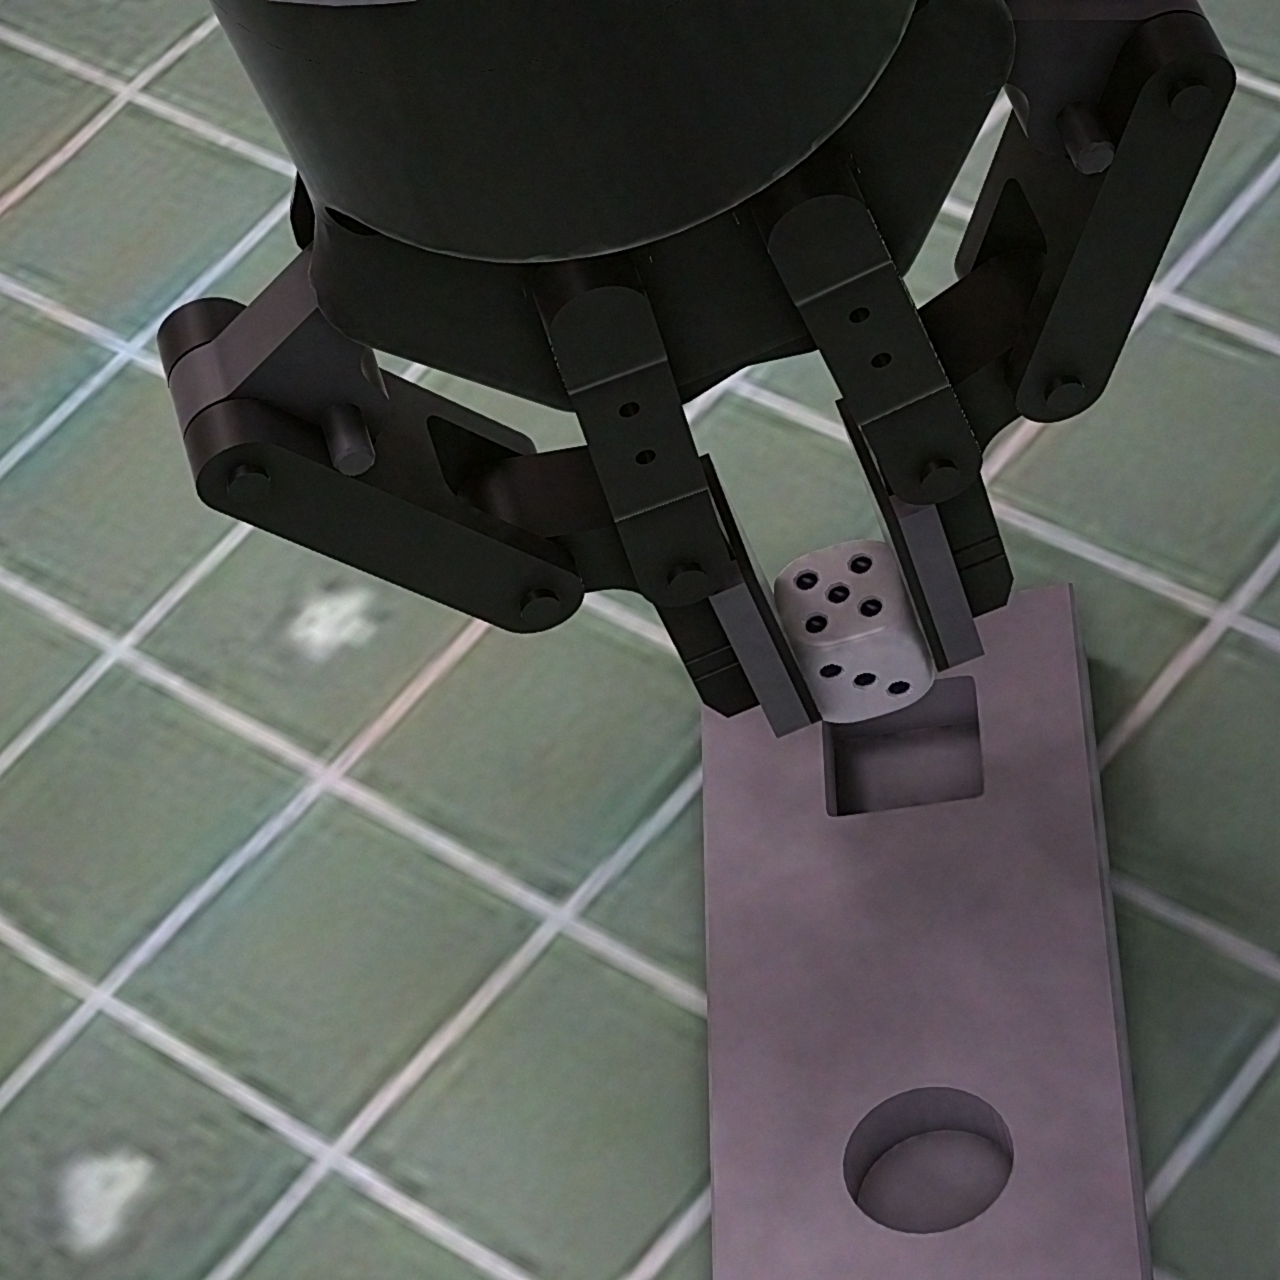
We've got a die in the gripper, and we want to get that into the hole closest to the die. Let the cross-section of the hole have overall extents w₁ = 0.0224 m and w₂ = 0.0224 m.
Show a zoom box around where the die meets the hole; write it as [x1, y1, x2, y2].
[700, 510, 1110, 920]
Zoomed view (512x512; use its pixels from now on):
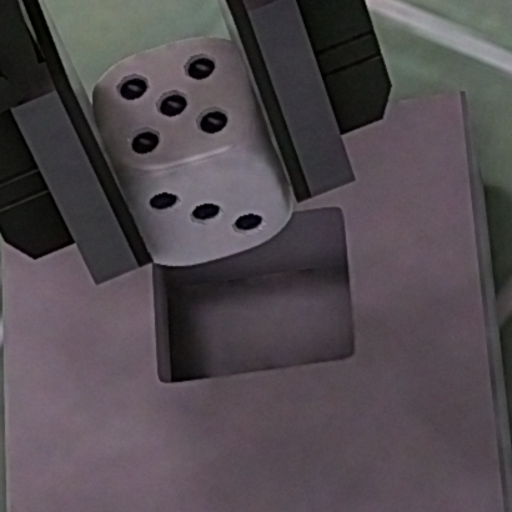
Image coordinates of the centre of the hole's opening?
(251, 293)
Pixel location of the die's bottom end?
(212, 198)
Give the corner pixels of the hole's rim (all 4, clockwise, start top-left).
(150, 232), (343, 204), (355, 357), (157, 385)
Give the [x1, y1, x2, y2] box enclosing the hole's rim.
[150, 204, 355, 385]
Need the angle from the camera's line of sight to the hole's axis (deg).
40°
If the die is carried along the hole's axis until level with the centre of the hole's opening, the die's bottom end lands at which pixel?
(245, 324)
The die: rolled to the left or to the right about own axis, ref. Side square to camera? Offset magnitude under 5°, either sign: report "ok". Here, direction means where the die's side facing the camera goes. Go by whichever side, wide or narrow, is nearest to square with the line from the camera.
Left
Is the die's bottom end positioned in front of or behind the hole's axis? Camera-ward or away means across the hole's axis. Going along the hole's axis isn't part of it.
In front
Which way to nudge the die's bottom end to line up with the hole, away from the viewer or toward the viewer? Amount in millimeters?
Away, 4 mm
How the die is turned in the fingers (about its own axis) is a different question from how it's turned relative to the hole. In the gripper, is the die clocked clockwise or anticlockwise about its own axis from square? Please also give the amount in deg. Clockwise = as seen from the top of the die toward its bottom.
Clockwise, 7°
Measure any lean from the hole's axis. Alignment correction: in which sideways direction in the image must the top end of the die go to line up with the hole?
Right
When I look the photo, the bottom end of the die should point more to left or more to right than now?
left
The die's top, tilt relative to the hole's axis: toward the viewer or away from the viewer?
Toward
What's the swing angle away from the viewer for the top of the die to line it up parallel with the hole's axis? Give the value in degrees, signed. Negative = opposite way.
2
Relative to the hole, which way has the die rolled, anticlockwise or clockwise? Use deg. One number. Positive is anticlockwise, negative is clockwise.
7
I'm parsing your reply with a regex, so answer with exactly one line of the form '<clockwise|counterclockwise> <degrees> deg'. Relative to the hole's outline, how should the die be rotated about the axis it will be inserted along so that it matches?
clockwise 7 deg
